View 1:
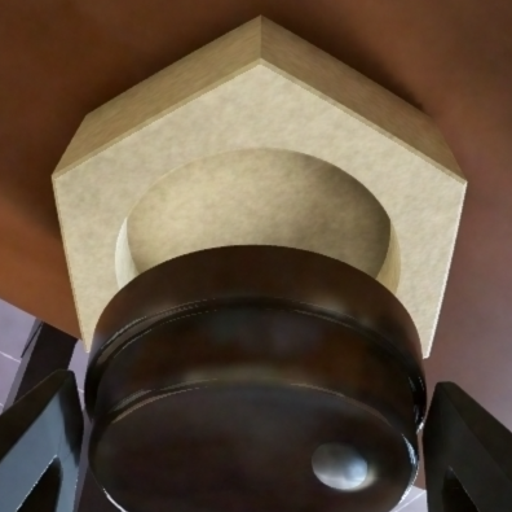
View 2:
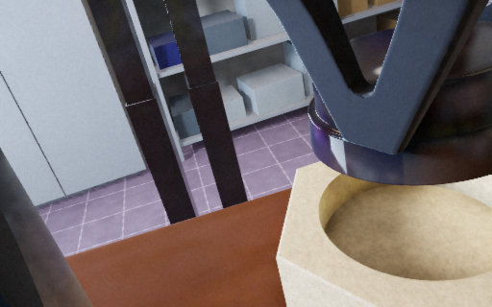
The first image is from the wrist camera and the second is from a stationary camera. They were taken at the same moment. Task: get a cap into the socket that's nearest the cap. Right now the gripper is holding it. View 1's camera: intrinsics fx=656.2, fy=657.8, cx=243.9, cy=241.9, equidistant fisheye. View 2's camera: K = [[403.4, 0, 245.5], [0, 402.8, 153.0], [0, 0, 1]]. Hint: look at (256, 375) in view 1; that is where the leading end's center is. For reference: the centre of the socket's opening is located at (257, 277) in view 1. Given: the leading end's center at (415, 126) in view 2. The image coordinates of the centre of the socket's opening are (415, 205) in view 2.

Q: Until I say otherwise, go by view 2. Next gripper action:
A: Swing the cap's rear end 3° right, pivoting on its leading end. Then push it straight in.
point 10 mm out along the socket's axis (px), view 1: (257, 306)
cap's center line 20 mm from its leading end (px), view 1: (253, 465)
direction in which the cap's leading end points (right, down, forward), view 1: [0.04, -0.61, 0.79]
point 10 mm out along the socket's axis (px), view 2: (415, 180)
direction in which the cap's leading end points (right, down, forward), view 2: [0.23, 0.86, 0.45]
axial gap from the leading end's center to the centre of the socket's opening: 30 mm
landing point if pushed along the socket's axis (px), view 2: (414, 204)
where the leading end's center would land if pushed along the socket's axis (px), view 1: (257, 278)
